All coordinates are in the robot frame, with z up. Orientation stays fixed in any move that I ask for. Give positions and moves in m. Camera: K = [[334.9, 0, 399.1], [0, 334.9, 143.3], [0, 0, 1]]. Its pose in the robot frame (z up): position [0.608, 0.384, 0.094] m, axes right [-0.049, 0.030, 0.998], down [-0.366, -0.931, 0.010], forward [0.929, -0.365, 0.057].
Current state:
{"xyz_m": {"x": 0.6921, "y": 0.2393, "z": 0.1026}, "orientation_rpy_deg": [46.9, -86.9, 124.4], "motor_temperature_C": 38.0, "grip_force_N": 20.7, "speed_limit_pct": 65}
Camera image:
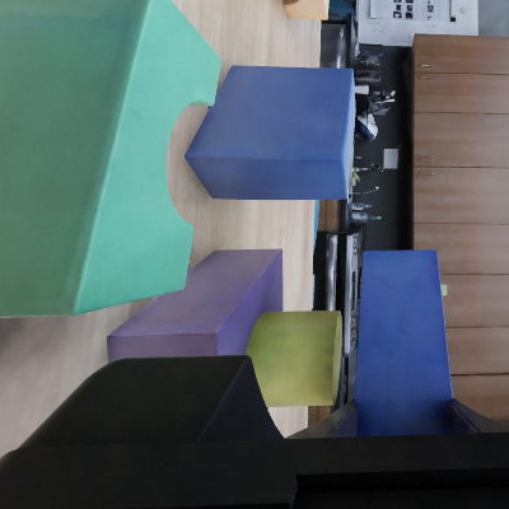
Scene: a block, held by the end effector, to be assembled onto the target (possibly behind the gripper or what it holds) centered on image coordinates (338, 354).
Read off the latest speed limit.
65%
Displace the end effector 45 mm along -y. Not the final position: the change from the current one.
{"x": 0.0000, "y": -0.0450, "z": 0.0000}
